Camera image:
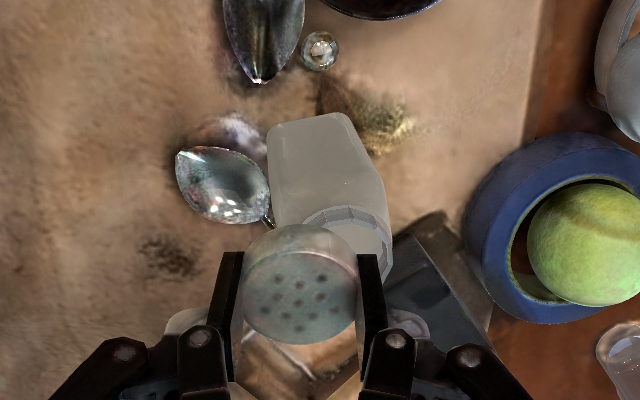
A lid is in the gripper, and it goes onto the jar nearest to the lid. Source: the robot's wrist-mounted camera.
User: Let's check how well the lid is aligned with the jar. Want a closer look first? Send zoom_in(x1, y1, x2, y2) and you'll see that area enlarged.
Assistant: zoom_in(150, 30, 520, 400)
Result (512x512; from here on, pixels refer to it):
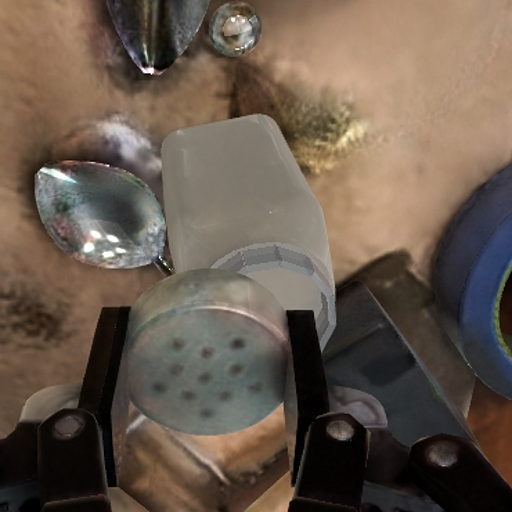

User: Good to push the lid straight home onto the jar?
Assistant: Not yet. Tilt the lid's back end 6° right and 2° closer to the camera, pivoting on its leading end. Shift the lid 16 mm right and 4 mm farther from the camera. Then slide it straight on.
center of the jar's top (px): x=270, y=321
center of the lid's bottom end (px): x=207, y=334
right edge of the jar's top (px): x=336, y=305
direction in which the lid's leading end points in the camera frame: [-0.02, -0.50, 0.87]
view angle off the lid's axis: 37°
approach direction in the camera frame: [-0.12, -0.44, 0.89]
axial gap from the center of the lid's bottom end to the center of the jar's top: 5 mm
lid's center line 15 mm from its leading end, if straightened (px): x=213, y=369
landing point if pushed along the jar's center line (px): x=205, y=323
